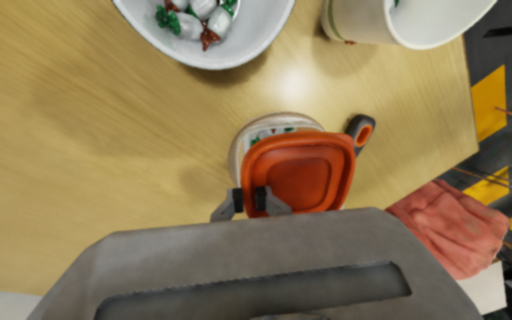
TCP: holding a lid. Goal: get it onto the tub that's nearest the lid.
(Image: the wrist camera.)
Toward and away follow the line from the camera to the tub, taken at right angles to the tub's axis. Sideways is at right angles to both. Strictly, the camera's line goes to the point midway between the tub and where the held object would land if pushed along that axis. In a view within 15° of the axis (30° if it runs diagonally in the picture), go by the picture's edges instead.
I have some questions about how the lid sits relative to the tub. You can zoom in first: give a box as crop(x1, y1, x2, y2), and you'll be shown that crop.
crop(170, 70, 360, 260)
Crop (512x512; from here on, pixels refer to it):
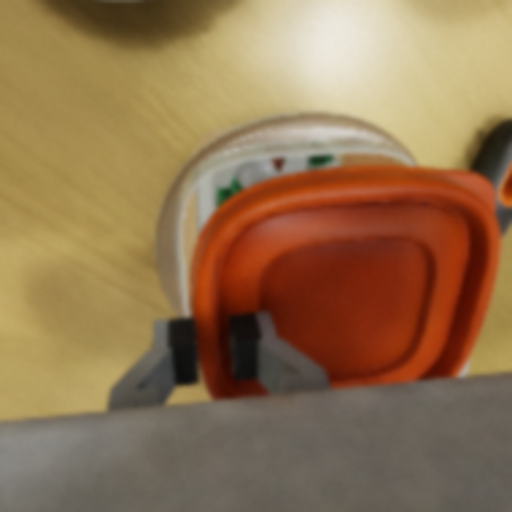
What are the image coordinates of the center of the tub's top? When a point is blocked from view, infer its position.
(301, 266)
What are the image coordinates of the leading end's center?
(341, 301)
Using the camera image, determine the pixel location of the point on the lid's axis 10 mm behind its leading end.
(350, 316)
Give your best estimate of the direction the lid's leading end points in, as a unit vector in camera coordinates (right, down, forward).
[-0.11, -0.48, 0.87]
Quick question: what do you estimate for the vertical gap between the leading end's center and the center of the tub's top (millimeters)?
25.6
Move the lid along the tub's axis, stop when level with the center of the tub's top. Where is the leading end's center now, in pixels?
(321, 264)
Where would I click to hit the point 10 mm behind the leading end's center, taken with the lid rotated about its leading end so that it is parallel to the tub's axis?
(351, 317)
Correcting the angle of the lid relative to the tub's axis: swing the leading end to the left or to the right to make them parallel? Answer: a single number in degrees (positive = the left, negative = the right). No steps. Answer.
0.3
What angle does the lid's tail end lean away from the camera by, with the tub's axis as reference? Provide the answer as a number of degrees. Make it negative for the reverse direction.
-3.7
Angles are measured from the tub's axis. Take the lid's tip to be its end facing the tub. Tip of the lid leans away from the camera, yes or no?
Yes
